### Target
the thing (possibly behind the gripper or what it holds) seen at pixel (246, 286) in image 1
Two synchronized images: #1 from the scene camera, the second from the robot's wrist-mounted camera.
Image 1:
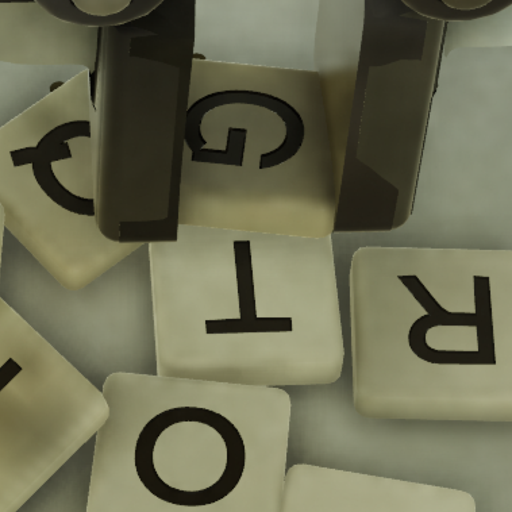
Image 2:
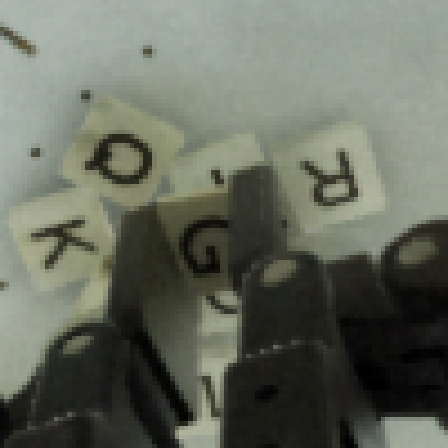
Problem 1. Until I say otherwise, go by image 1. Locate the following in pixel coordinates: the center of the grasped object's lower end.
[242, 162]
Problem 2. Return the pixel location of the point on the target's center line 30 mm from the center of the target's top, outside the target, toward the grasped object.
[264, 102]
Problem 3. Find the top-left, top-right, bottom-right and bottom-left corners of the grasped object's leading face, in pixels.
[157, 86], [347, 105], [332, 243], [133, 222]
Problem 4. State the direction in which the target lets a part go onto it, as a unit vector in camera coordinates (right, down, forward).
[-0.04, 0.55, 0.83]
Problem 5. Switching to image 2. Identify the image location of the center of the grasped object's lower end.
[215, 236]
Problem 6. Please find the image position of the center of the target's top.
[225, 195]
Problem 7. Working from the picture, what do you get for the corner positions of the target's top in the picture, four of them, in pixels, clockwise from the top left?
[163, 170], [252, 136], [287, 219], [199, 250]
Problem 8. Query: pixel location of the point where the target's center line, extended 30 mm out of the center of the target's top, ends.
[223, 261]
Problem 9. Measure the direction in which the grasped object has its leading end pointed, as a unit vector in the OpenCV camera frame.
[0.13, -0.22, 0.97]
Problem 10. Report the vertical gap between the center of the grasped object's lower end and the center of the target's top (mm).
20.0
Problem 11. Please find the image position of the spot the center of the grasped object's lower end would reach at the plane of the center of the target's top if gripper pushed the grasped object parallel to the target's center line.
[217, 194]
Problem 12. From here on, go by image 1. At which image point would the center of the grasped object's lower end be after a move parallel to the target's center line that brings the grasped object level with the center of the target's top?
[232, 281]
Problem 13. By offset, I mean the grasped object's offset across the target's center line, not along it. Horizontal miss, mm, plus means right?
-1.5 mm
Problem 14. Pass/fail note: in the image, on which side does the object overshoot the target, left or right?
Left
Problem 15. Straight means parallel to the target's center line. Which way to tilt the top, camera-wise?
Toward the camera.
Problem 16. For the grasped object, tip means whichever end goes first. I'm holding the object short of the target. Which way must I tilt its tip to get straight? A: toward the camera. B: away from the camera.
B
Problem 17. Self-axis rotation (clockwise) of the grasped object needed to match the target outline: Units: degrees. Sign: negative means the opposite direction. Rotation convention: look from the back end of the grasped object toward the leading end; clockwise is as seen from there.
-10
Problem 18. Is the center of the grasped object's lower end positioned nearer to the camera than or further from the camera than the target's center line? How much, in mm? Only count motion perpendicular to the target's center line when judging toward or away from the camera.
0.4 mm further
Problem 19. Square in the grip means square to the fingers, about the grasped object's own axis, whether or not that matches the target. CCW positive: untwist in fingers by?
+10°
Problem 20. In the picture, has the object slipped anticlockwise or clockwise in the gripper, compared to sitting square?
clockwise
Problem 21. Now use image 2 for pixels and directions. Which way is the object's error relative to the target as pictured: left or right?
Left
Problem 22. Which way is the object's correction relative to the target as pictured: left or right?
Right
